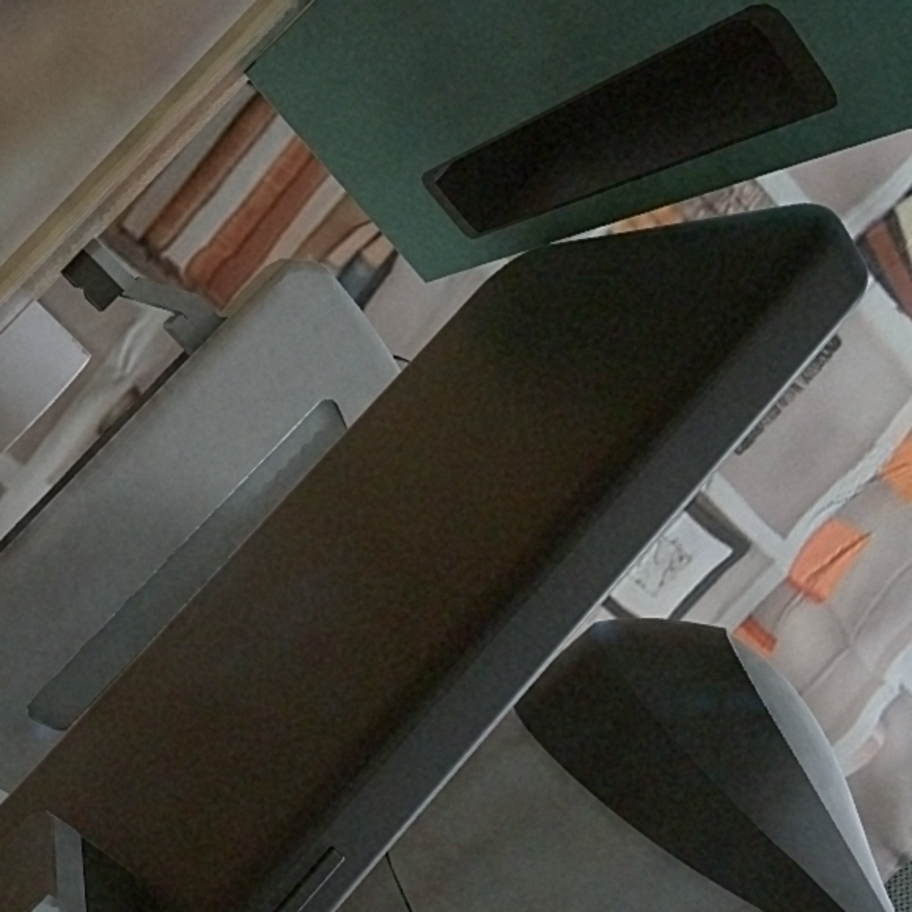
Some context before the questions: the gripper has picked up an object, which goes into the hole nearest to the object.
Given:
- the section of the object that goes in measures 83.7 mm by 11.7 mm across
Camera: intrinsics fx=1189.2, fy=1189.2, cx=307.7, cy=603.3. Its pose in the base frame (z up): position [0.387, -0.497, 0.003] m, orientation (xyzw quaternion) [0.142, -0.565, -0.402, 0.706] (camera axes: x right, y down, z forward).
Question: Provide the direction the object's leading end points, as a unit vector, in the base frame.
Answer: [-0.39, -0.92, 0.02]

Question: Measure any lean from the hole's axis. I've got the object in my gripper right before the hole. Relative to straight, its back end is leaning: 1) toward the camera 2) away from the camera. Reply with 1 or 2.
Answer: 2

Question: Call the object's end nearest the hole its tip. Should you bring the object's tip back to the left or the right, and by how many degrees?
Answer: The left, 2°

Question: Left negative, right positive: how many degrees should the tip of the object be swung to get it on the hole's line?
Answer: -2°

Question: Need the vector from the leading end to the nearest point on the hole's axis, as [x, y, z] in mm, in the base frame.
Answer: [-4.9, 2.3, -20.8]

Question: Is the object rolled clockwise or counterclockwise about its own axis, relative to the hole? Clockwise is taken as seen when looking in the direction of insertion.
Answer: Clockwise

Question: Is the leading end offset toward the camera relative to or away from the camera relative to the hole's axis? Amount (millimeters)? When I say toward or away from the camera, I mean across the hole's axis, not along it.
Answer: 1.2 mm away

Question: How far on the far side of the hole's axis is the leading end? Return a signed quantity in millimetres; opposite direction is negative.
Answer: 1.2

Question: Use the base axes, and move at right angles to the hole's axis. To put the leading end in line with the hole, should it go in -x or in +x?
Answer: -x

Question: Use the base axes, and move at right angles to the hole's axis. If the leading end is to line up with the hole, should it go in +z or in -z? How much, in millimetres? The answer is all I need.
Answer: 20.8 mm -z
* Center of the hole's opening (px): (582, 148)
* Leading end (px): (674, 249)
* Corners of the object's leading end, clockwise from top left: (531, 242), (833, 191), (873, 258), (565, 289)
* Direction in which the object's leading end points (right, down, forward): [0.67, -0.73, 0.13]
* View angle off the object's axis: 60°
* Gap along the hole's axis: 1.7 mm
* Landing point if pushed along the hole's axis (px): (681, 241)
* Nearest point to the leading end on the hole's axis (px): (575, 156)
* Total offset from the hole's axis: 21.4 mm
